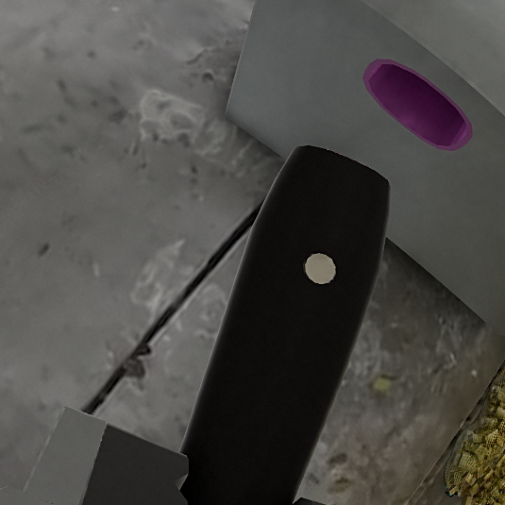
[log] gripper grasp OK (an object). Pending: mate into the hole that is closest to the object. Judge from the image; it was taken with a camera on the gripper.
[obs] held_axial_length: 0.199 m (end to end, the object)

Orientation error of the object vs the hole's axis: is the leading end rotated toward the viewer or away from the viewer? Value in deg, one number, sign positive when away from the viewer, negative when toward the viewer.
4

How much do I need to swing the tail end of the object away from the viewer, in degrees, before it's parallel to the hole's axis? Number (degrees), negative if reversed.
4

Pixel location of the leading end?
(347, 166)

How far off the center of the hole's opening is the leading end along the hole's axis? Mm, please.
21 mm

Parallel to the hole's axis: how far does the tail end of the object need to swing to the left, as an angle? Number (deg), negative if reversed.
13

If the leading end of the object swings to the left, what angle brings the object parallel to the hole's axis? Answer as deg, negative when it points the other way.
-13

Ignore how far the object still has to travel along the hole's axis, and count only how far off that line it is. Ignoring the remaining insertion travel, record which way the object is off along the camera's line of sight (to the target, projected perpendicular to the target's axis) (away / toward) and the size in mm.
Toward, 3 mm

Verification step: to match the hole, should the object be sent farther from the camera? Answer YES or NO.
YES

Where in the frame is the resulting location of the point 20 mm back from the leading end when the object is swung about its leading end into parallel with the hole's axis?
(271, 269)

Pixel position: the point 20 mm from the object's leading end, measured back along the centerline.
(302, 283)

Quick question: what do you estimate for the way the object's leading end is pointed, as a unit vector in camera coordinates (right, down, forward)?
[0.35, -0.92, 0.17]

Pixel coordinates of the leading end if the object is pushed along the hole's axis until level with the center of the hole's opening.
(408, 86)

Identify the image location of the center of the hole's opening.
(416, 105)

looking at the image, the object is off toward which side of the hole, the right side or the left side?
the left side

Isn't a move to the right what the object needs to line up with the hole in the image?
Yes
